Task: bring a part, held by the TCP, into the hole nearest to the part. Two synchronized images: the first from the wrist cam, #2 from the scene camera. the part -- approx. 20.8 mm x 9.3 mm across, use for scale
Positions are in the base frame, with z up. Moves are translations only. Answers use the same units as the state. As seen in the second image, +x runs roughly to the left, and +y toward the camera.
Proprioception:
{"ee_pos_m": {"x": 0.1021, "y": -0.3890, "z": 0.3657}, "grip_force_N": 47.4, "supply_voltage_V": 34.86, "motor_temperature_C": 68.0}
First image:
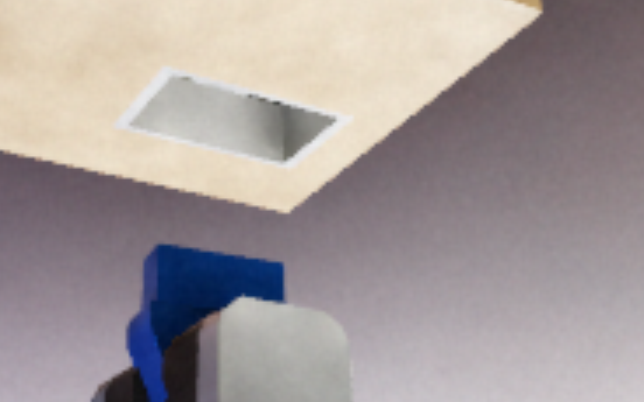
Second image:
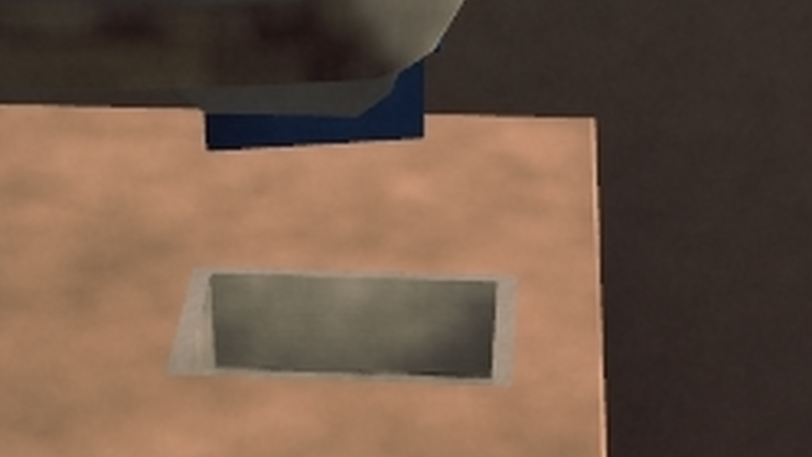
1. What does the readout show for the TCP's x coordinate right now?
0.1021
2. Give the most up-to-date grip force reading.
47.4 N
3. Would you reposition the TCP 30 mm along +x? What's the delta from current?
{"x": 0.0300, "y": 0.0000, "z": 0.0000}
